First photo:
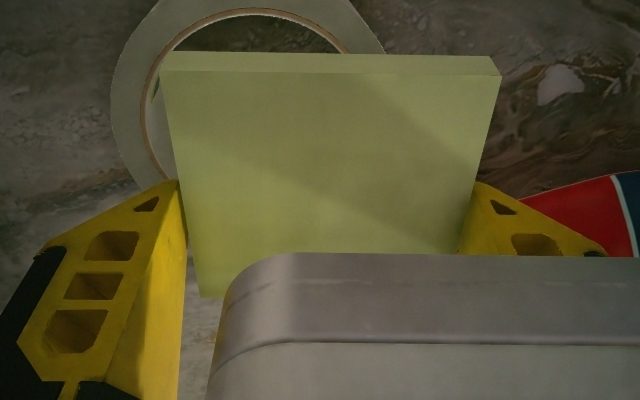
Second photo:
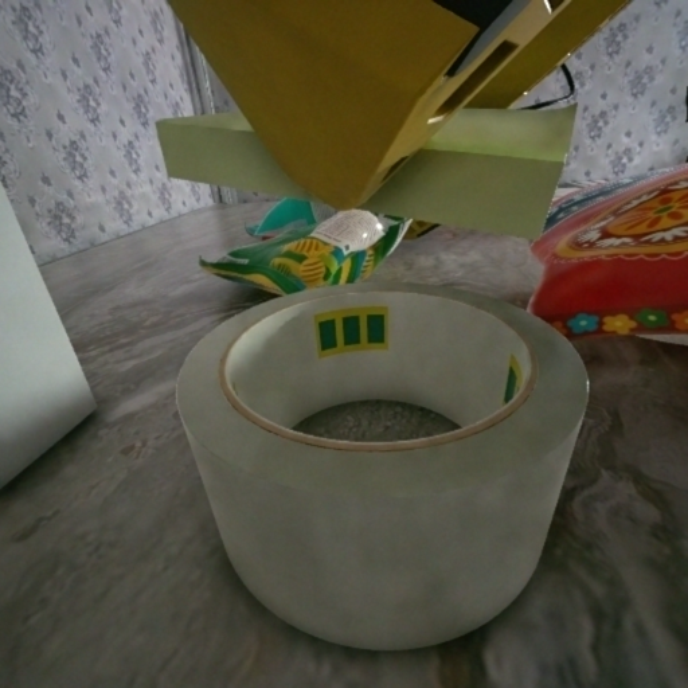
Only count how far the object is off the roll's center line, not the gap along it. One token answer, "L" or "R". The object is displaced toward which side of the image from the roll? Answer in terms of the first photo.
R
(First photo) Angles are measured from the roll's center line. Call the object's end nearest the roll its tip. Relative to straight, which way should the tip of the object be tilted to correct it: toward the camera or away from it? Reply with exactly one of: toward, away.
away
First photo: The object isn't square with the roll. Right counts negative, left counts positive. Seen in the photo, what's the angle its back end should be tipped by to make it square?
-6°
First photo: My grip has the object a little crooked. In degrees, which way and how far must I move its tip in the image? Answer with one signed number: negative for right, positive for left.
6°
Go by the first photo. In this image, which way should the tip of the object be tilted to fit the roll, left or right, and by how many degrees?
Left, 6 degrees
